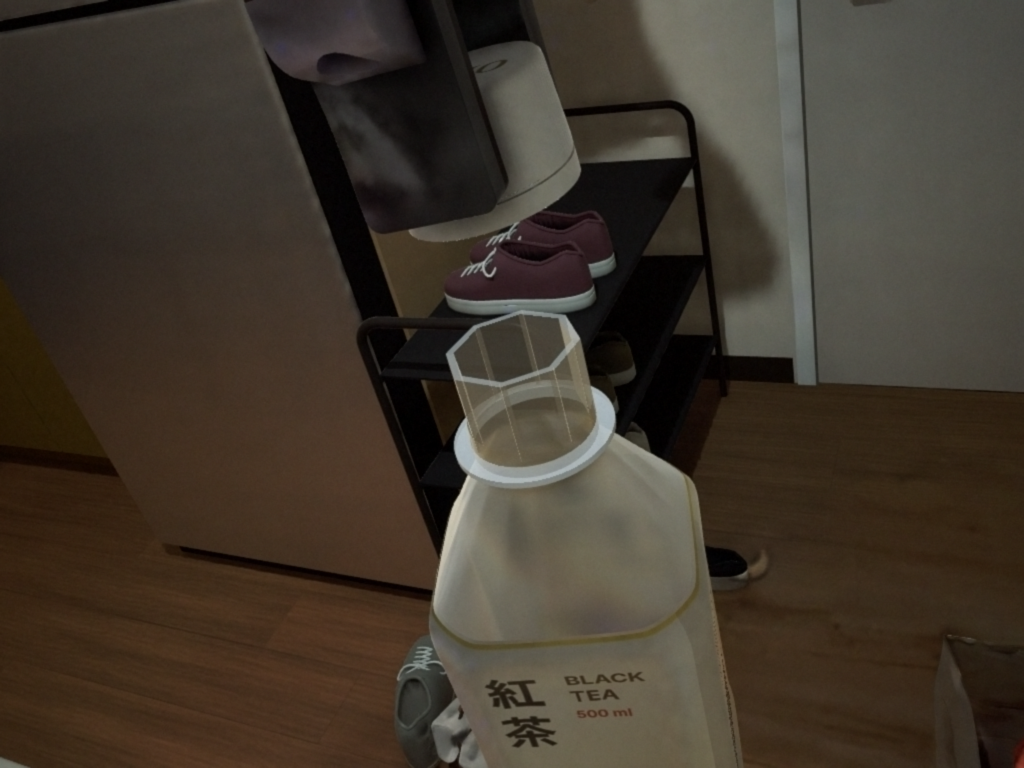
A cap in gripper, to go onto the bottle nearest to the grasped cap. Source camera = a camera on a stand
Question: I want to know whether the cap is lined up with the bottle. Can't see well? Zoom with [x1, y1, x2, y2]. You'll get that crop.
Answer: [310, 100, 710, 500]
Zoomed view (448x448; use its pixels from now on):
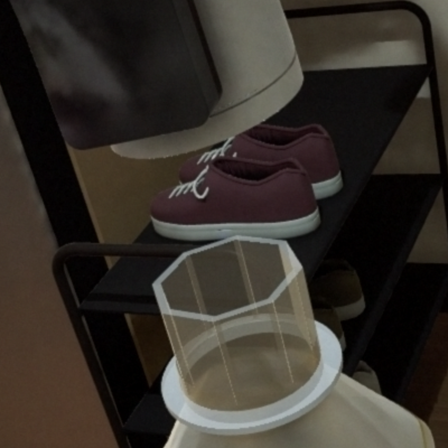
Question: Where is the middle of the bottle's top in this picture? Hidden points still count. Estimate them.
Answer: (225, 275)
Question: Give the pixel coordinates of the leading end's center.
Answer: (205, 108)
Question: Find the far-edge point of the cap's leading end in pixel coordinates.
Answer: (196, 77)
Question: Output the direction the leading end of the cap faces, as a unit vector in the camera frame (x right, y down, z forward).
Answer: [0.32, 0.80, 0.51]
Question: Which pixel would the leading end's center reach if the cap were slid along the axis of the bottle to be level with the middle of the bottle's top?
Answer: (246, 268)
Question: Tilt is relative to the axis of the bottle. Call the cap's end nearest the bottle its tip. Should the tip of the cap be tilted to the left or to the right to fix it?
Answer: The tip should be tilted to the left.
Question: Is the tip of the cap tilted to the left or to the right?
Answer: The tip is tilted to the right.
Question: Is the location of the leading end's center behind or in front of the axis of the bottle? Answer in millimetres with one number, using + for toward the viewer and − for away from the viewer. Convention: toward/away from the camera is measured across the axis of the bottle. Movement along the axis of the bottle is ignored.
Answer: 0
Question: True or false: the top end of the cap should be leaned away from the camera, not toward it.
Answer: False
